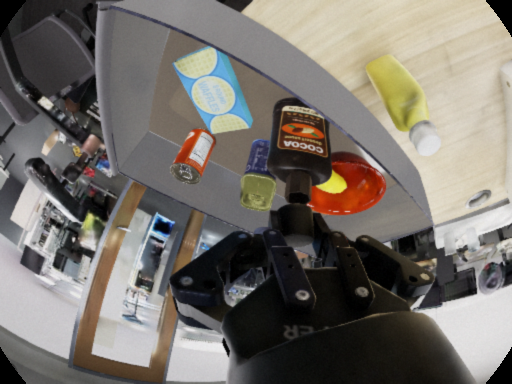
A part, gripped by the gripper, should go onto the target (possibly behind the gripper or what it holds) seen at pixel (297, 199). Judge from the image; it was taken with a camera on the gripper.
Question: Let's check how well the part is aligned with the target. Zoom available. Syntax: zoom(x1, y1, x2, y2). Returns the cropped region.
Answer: zoom(250, 170, 350, 270)
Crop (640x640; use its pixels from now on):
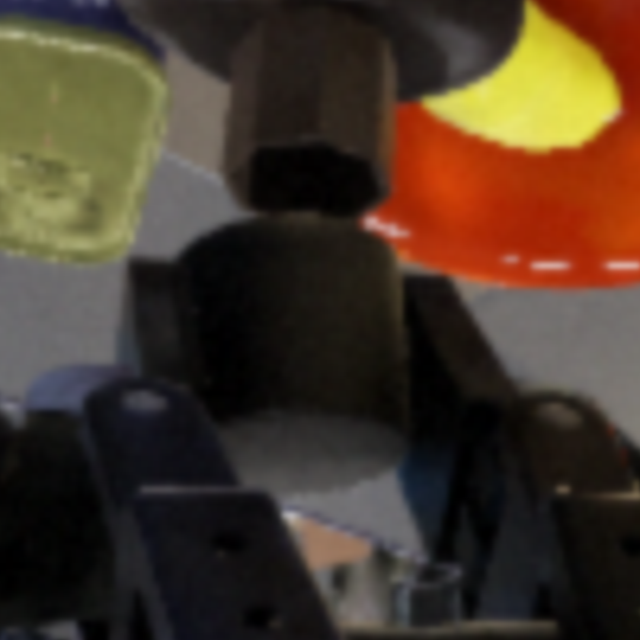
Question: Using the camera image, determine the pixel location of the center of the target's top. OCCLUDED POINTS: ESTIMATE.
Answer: [306, 185]
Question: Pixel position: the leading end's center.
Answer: [284, 272]
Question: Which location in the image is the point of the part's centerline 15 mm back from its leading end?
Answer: [287, 376]
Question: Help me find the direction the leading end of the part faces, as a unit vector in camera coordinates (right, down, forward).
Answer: [0.06, -0.82, 0.57]
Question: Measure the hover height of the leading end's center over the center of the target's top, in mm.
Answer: 19.3
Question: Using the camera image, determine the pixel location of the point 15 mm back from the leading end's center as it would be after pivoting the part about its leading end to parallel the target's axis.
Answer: [274, 376]
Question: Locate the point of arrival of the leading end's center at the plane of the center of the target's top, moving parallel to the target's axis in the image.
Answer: [294, 149]
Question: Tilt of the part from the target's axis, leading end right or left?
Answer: left
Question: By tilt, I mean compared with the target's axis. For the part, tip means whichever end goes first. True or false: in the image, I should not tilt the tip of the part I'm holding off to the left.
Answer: True
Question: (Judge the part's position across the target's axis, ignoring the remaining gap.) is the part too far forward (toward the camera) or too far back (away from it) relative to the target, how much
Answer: too far forward, 9.0 mm
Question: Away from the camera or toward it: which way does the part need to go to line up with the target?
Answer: away
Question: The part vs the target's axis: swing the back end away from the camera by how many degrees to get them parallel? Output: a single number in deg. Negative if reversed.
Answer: 0
